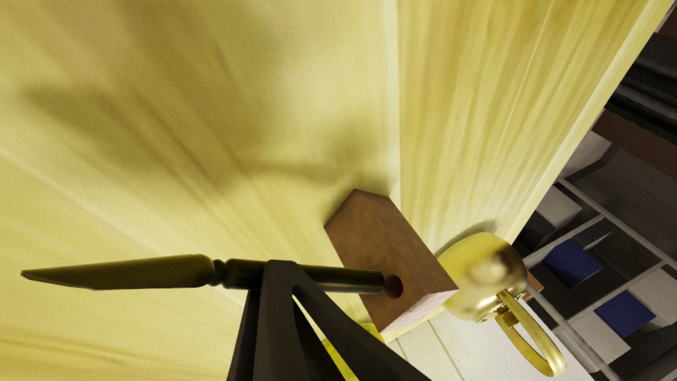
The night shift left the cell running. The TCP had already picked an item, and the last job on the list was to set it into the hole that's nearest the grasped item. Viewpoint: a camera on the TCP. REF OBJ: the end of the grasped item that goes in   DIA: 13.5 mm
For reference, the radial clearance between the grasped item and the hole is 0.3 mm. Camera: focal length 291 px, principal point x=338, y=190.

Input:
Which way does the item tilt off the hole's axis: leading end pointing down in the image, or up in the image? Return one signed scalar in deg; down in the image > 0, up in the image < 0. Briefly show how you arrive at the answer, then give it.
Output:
Leading end at x=376, y=282
50 mm back along its center line: x=311, y=280
If it were straight, that would be at x=311, y=287
The difference has a component of 7.5 px up in the image
At about 2.17 px/mm, that's 7.5 / 2.17 = 3.5 mm
Its rear end leans asin(3.5 / 50) = 4° that way, so its leading end points down in the image
Final answer: 4
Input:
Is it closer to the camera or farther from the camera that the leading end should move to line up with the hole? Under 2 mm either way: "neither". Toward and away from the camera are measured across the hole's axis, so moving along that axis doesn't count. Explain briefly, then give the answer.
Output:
Leading end at x=376, y=282, hole at x=393, y=286
Gap along the axis ≈ 11.3 mm
Pushed straight in, it lands at x=387, y=281
Its miss has a component of 4.9 px farther from the camera
Scale that way ≈ 1.32 px/mm
Offset = 4.9 / 1.32 = 3.7 mm
Final answer: Closer
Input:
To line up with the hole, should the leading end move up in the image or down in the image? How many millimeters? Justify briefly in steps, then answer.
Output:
Leading end at x=376, y=282, hole at x=393, y=286
Gap along the axis ≈ 11.3 mm
Pushed straight in, it lands at x=387, y=281
Its miss has a component of 6.0 px up in the image
Scale that way ≈ 1.71 px/mm
Offset = 6.0 / 1.71 = 3.5 mm
Final answer: Down, 3.5 mm
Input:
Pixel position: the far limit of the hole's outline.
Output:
x=383, y=287
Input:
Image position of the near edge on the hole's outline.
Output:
x=403, y=285
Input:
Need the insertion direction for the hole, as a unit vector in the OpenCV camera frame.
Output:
[0.71, 0.16, 0.68]
